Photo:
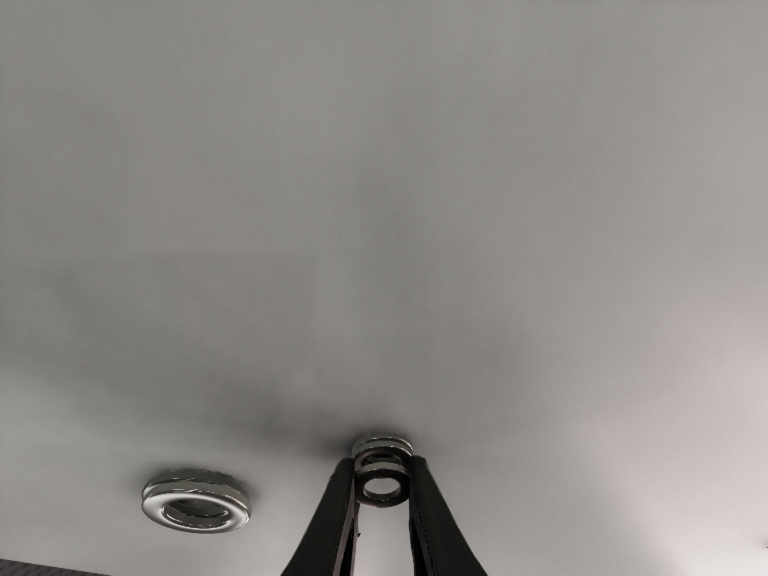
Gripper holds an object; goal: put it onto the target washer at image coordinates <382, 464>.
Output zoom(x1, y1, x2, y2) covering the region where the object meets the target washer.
zoom(320, 410, 440, 530)
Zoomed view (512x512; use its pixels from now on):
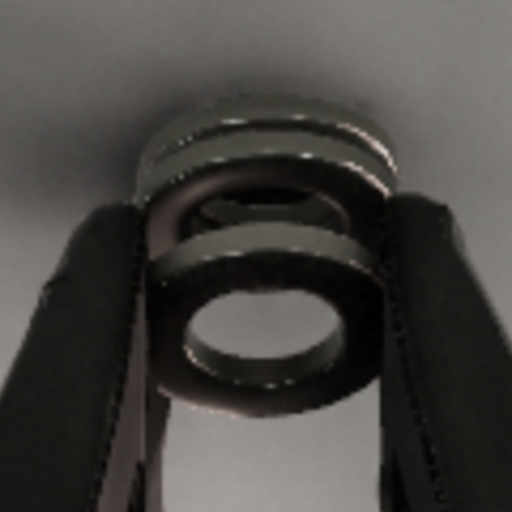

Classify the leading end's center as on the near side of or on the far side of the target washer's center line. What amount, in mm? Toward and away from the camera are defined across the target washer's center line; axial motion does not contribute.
1.9 mm to the far side

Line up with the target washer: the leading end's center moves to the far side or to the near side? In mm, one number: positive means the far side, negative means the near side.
-1.9

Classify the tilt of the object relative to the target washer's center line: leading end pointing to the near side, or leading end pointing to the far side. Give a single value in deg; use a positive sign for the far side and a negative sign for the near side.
7

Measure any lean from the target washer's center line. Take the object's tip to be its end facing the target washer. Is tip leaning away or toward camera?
away

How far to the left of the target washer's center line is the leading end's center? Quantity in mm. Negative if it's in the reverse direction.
0.3
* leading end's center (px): [264, 310]
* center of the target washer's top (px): [266, 231]
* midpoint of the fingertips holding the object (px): [264, 260]

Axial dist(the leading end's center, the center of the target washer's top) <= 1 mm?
no
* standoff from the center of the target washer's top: 4.4 mm
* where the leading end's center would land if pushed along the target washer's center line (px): [262, 244]
